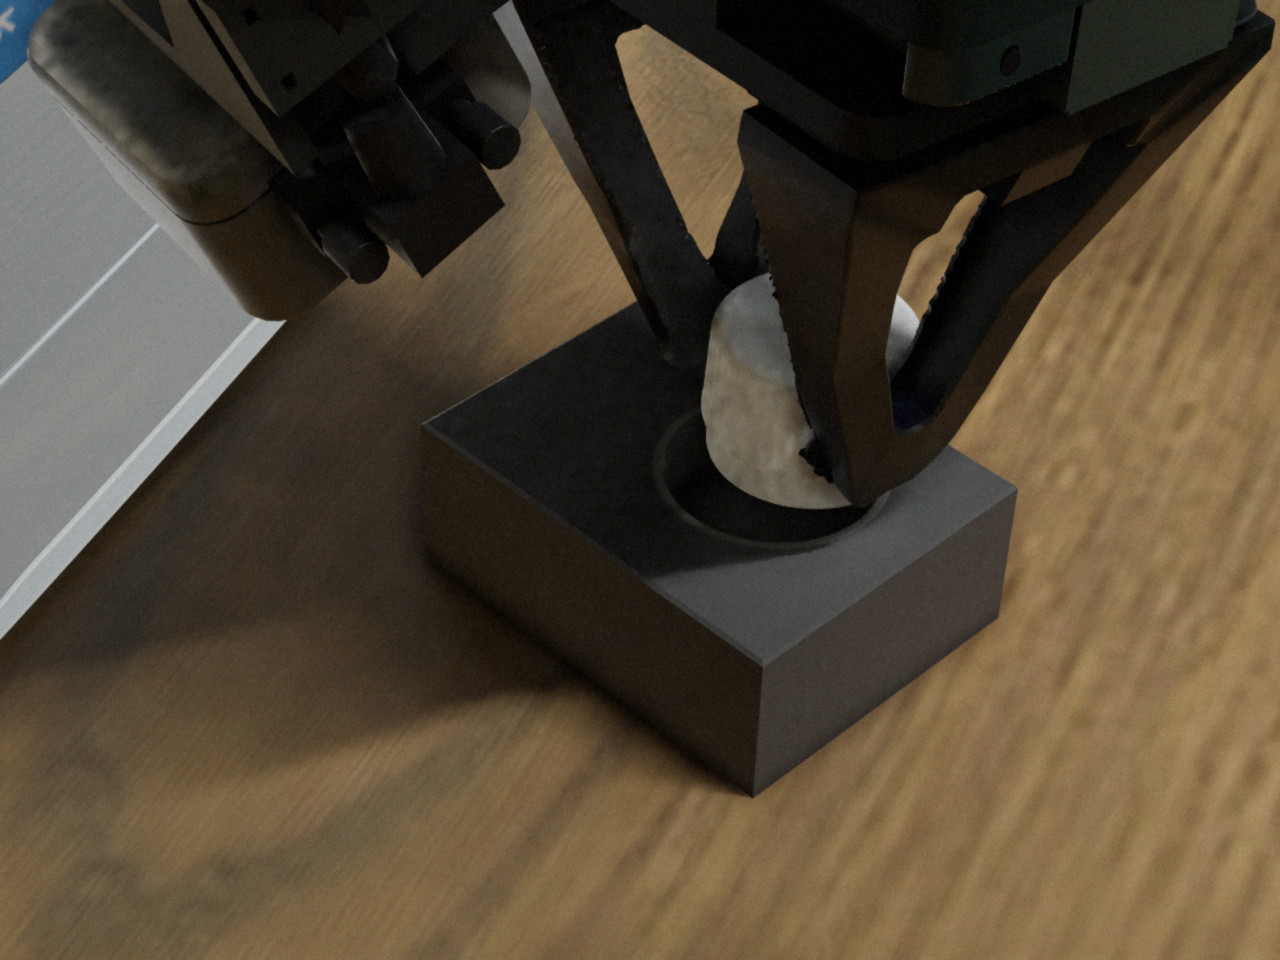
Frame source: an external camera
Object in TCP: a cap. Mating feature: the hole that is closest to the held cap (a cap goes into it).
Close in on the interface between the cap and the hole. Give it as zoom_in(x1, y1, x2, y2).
zoom_in(610, 180, 1170, 740)
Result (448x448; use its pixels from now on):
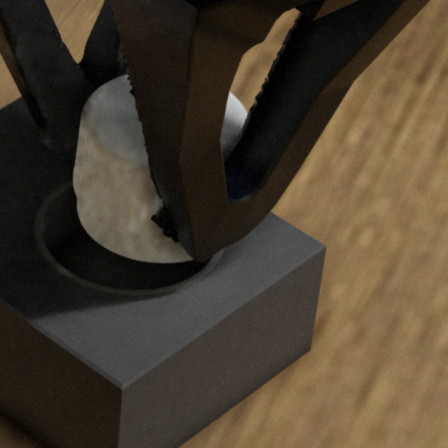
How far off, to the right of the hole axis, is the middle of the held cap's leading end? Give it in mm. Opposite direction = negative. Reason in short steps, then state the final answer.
Bottom at (158, 211), hole at (130, 230)
Gap along the axis ≈ 2.3 mm
Pushed straight in, it lands at (157, 221)
Its miss has a component of 26.3 px to the right
Scale that way ≈ 5.64 px/mm
Offset = 26.3 / 5.64 = 4.7 mm
So: 4.7
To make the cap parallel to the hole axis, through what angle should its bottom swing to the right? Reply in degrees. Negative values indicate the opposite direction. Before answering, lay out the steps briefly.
Bottom at (158, 211)
10 mm back along its center line: (161, 167)
If it were straight, that would be at (161, 167)
The difference has a component of 0.0 px to the left
At about 5.75 px/mm, that's 0.0 / 5.75 = 0.0 mm
Its upper end leans asin(0.0 / 10) = 0° that way
So: 0
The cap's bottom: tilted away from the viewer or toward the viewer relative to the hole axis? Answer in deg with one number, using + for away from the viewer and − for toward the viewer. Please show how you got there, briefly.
If it were straight, the cap would be seen about 50° from end-on
It's seen about 51° from end-on
Its upper end leans 51 - 50 = 1° away from the viewer, so its bottom points toward the viewer
So: -1
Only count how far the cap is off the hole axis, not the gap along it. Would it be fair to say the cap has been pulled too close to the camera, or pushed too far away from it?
pushed
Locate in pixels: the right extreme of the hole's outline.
(219, 237)
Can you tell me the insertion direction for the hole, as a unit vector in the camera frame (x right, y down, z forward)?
[-0.03, 0.76, 0.65]
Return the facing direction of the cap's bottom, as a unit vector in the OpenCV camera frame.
[-0.03, 0.76, 0.64]
